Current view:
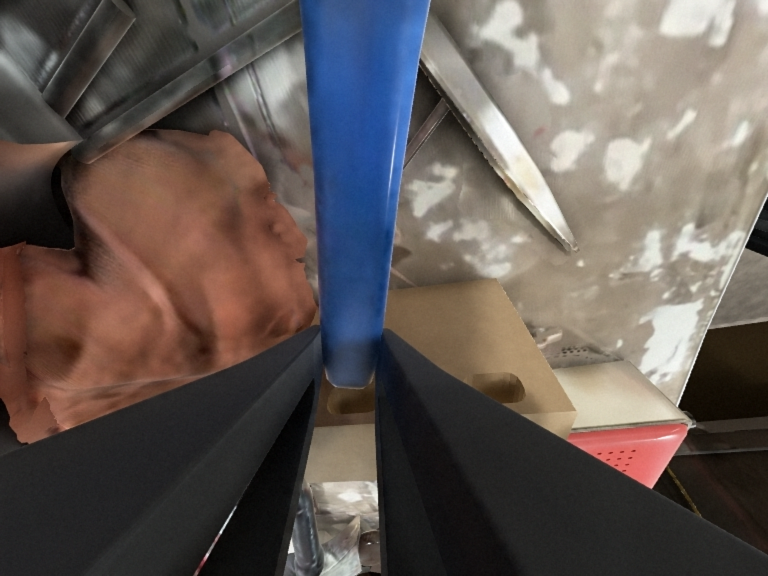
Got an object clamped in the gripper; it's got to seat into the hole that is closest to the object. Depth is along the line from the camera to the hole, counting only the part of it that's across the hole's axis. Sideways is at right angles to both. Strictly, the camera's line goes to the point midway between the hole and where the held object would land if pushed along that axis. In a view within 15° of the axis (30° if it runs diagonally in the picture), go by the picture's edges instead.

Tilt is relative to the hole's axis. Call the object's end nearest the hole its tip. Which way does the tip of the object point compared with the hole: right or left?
Left

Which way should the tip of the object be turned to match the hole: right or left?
Right

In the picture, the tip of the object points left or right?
left

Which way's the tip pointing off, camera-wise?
Away from the camera.
